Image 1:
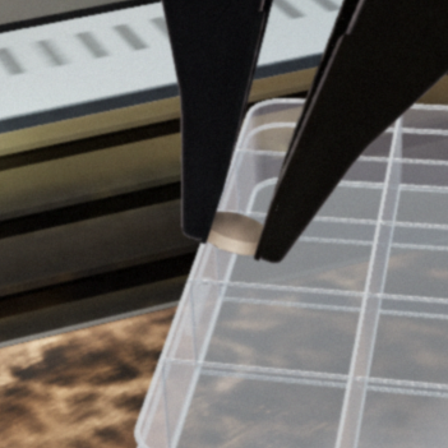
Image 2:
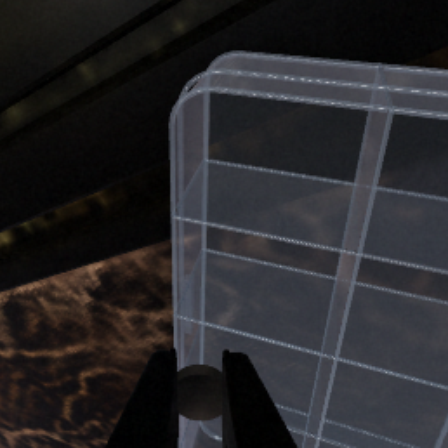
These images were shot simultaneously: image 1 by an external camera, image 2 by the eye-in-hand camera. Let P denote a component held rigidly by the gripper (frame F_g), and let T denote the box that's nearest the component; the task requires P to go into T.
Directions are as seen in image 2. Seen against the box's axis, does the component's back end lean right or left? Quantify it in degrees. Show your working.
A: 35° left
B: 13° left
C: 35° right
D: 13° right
Leading end at (200,382)
10 mm back along its center line: (199,429)
If it were straight, that would be at (185,432)
The difference has a component of 12.9 px right
At about 5.51 px/mm, that's 12.9 / 5.51 = 2.3 mm
Its back end leans asin(2.3 / 10) = 13° that way, so its leading end points left
Answer: D
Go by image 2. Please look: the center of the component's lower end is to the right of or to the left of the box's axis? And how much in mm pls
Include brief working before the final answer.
Leading end at (200,382), box at (247,377)
Gap along the axis ≈ 2.2 mm
Pushed straight in, it lands at (202,373)
Its miss has a component of 45.1 px left
Scale that way ≈ 5.0 px/mm
Offset = 45.1 / 5.0 = 9.0 mm
Answer: left, 9.0 mm
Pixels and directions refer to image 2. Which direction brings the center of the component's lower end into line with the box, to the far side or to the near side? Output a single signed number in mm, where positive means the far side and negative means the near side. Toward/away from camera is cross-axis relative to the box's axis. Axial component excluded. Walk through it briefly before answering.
Image 2: leading end at (200,382), box at (247,377)
Image 1: leading end at (231,244), box at (286,251)
Let g be the gap along the axis, d the offset away from image 2's camera, and s the offset to the right in image 2
s ≈ -9.0 mm
In image 2 it looks 3.7 mm out along the axis: 0.83 g + 0.56 d + 0.03 s = 3.7
In image 1 it looks 1.2 mm out along the axis: 0.86 g - 0.5 d - 0.13 s = 1.2
Solving: g = 2.2 mm, d = 3.8 mm
Answer: -3.8
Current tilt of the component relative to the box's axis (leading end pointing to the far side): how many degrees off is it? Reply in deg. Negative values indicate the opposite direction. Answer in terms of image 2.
11
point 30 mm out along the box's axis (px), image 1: (284,102)
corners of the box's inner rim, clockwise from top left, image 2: (177,317), (333,359), (317,436), (178,392)
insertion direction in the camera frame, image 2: [0.30, -0.42, 0.86]
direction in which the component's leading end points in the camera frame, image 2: [0.05, -0.29, 0.96]
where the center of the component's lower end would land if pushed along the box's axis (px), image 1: (232,254)
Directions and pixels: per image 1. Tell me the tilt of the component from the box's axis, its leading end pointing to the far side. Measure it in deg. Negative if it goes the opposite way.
-7
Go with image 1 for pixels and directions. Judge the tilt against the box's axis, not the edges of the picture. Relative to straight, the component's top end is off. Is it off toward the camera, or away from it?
away
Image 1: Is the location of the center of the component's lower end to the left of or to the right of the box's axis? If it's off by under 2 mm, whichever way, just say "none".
left
